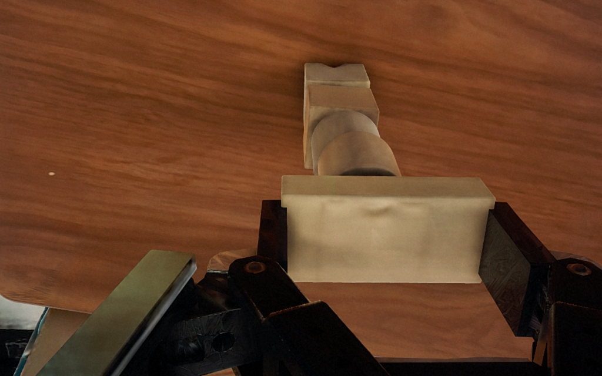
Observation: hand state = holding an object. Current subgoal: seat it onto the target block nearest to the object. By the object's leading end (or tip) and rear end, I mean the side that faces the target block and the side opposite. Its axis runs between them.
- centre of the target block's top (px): (365, 206)
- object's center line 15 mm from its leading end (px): (385, 240)
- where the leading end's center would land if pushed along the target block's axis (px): (374, 204)
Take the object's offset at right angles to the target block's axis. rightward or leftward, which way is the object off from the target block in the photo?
rightward
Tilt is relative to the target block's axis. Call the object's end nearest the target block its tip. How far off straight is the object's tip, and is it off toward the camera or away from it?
4°, away from the camera
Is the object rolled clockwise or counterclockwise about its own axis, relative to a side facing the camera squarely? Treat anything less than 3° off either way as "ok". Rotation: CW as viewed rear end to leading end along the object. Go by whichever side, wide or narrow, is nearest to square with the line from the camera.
clockwise
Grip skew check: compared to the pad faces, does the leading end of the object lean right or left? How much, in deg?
0°
